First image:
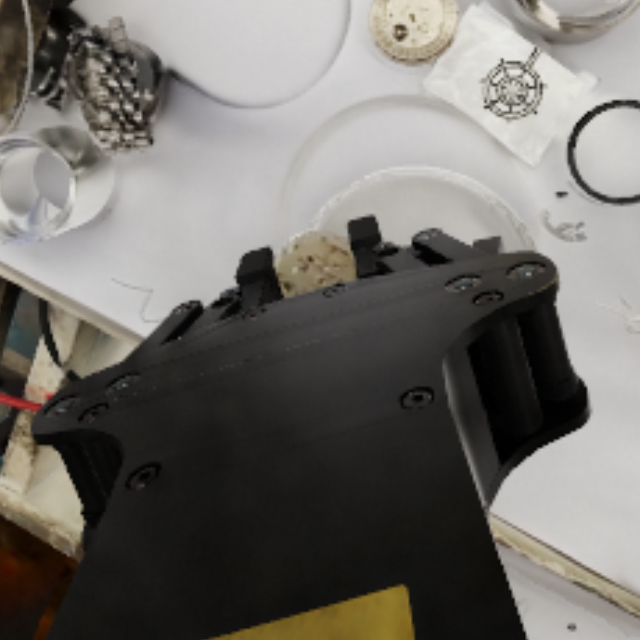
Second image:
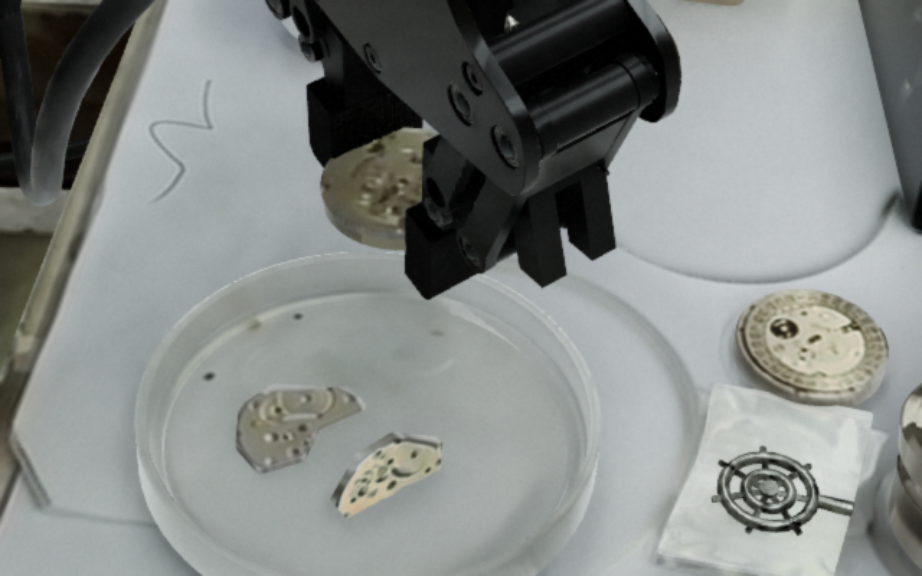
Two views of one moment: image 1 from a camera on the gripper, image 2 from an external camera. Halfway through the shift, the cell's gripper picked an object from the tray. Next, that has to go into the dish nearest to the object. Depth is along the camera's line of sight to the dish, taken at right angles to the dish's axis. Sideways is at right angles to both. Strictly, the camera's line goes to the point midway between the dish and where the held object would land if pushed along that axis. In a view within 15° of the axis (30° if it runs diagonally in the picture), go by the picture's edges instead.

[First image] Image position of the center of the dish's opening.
(414, 296)
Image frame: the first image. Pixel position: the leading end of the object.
(321, 277)
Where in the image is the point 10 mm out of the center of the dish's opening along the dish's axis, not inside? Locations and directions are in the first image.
(411, 307)
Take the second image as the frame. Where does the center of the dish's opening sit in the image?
(369, 406)
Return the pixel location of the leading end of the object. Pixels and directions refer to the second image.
(402, 193)
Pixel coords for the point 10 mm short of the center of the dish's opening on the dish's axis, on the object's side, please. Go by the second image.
(370, 364)
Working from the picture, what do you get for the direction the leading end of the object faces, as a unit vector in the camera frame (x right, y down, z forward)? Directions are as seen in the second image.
[0.01, 0.69, 0.72]
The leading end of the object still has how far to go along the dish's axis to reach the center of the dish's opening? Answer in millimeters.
25 mm
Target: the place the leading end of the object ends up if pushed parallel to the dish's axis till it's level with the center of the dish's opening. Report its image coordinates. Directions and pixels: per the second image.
(398, 301)
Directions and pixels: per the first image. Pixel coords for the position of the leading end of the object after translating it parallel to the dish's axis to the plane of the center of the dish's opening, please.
(339, 255)
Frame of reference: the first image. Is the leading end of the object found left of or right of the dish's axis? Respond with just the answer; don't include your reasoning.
left
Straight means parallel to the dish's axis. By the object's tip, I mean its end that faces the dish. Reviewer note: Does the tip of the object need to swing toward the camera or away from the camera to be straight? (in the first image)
The tip needs to swing 3° away from the camera.
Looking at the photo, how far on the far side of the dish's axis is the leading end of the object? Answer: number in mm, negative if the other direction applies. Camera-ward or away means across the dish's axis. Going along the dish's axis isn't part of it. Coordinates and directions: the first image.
0
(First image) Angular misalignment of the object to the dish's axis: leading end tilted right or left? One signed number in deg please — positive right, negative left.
-3
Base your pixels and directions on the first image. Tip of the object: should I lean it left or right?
Right.
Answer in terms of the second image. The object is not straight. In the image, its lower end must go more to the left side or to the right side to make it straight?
left
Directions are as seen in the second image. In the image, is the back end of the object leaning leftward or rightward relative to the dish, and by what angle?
Leftward, 3°
